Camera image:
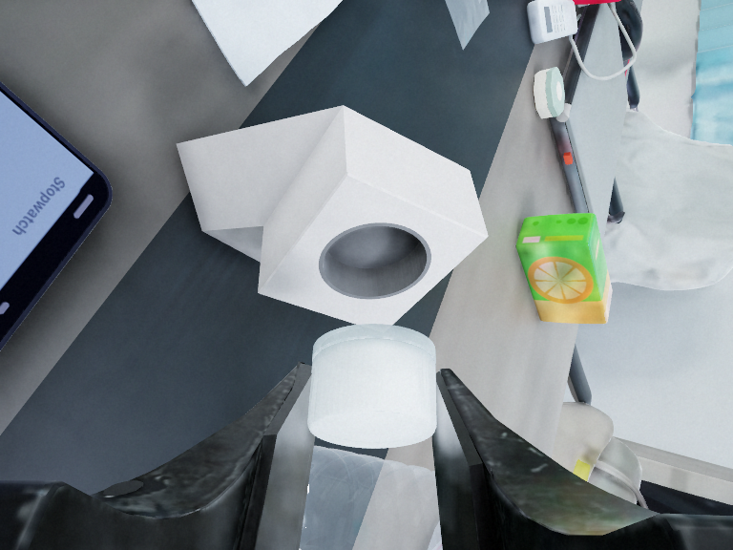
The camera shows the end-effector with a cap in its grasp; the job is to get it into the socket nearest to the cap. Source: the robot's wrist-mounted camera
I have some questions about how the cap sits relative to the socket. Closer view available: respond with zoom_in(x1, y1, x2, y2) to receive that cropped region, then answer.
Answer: zoom_in(200, 140, 550, 490)
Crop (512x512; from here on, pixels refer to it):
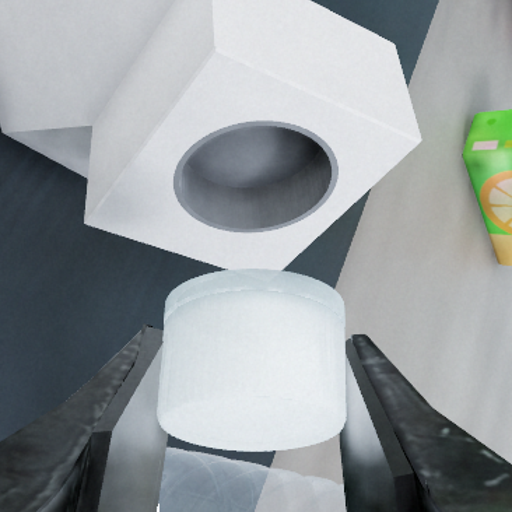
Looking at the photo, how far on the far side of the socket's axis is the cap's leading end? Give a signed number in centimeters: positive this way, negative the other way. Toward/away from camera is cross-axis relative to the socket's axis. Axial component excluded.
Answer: -0.69
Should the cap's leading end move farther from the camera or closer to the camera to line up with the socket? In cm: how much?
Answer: Farther, 0.69 cm
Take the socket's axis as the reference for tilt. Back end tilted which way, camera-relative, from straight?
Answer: Away from the camera.
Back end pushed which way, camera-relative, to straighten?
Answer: Toward the camera.
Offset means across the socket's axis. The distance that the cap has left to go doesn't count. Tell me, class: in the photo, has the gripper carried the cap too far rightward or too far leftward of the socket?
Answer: It has carried it too far leftward.
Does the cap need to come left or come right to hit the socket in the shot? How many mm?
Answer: Right, 2.4 mm
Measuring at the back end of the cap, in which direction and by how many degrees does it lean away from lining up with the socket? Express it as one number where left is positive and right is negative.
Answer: +5.4°
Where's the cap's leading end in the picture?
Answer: x=254, y=310
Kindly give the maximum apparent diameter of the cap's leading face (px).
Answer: 179 px
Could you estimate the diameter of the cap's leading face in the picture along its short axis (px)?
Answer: 75 px
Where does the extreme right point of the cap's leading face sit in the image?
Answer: x=346, y=310
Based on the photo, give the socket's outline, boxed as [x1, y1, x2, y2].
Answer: [179, 125, 331, 229]
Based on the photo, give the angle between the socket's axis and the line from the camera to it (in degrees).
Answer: 48.4 degrees
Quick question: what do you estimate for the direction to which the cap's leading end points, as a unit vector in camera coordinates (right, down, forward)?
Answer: [0.03, -0.85, 0.53]
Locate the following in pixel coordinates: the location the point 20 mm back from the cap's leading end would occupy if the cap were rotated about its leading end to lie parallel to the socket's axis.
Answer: x=262, y=415
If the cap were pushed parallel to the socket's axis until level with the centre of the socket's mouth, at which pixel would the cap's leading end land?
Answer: x=242, y=160
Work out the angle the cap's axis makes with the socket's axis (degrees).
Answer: 9.7 degrees
